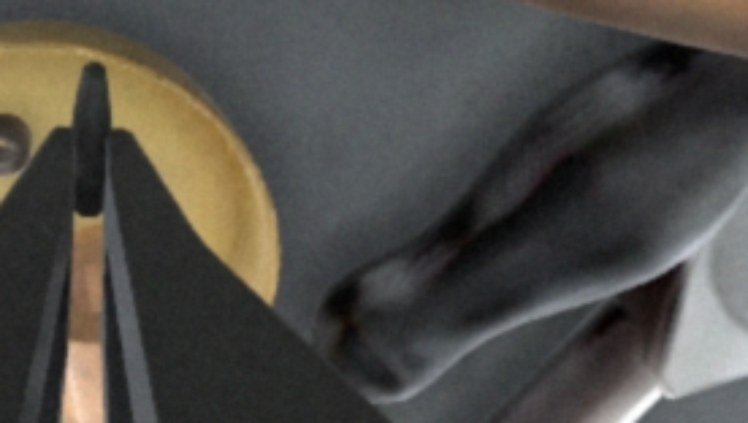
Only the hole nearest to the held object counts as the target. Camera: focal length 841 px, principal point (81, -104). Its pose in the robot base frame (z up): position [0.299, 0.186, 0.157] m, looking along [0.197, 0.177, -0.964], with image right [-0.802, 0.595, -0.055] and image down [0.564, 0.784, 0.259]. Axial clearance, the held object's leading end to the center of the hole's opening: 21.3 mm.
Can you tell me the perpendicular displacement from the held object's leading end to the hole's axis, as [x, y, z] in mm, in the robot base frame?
[1.1, -1.5, -2.9]

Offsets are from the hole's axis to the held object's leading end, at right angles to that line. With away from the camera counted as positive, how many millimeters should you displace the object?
3 mm

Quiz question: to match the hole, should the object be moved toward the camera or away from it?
Away from it
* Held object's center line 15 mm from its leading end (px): (91, 121)
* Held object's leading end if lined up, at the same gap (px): (77, 188)

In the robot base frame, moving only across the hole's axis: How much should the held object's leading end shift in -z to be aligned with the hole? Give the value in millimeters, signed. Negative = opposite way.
3
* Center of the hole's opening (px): (94, 287)

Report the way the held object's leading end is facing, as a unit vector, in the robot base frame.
[0.61, 0.76, -0.22]

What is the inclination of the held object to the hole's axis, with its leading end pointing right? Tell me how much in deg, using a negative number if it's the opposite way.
-8.1
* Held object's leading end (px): (88, 205)
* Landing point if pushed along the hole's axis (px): (105, 304)
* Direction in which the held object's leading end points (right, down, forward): [-0.02, 0.89, 0.46]
